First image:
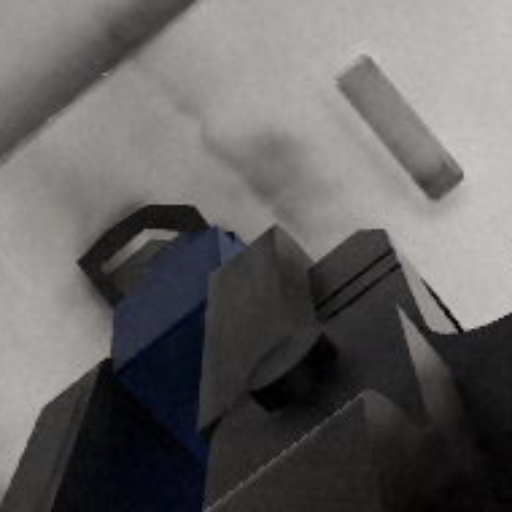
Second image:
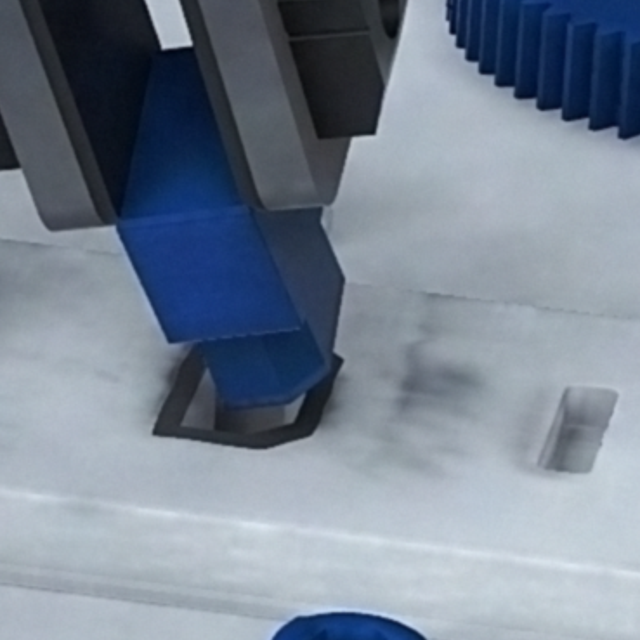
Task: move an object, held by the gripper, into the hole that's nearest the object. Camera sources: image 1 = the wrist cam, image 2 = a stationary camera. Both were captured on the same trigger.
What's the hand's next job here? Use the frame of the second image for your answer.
Tilt the object's top 19.4 degrees to the right and 20.1 degrees further from the camera, pivoting on its bottom. Shift the object 3.0 mm to the left and 3.4 mm further from the camera. Then push it straight in.
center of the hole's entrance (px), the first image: (192, 304)
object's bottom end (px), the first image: (236, 298)
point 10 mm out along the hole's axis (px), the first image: (189, 296)
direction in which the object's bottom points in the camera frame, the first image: [-0.11, -0.47, 0.88]
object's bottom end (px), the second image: (288, 331)
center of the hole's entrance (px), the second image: (251, 387)
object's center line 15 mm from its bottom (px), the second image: (236, 213)
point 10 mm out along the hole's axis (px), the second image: (256, 284)
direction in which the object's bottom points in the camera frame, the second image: [0.26, 0.65, 0.72]
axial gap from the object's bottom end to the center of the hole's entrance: 7.3 mm
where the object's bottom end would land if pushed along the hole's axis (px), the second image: (284, 406)
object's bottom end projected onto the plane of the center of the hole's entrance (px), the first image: (235, 303)
